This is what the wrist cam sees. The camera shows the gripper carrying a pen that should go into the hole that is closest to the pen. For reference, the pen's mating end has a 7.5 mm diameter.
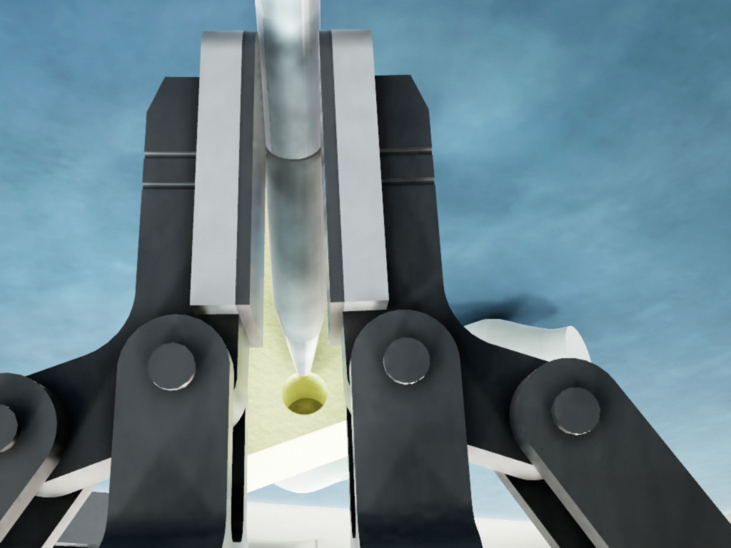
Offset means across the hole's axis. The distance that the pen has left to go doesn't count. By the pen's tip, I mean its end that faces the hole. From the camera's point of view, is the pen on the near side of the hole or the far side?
The far side.
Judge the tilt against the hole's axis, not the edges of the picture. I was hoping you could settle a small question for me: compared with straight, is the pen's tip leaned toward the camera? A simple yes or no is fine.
Yes
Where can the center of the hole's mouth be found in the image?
(304, 392)
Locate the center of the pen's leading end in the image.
(303, 370)
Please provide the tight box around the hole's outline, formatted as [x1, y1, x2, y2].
[281, 371, 327, 414]
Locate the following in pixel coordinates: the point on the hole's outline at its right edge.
(327, 391)
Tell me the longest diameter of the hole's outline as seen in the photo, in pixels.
46 px
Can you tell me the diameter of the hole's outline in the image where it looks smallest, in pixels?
43 px
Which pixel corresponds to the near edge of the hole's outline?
(305, 414)
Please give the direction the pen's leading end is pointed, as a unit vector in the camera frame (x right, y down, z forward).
[-0.03, 0.70, 0.72]
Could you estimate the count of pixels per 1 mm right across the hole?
5.2
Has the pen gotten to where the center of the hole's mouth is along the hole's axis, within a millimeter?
Yes
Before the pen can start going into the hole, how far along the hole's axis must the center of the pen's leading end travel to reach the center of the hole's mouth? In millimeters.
1 mm
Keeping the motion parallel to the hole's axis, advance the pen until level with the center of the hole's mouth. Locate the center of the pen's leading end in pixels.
(303, 372)
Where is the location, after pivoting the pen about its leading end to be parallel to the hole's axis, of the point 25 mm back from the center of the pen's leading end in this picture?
(300, 312)
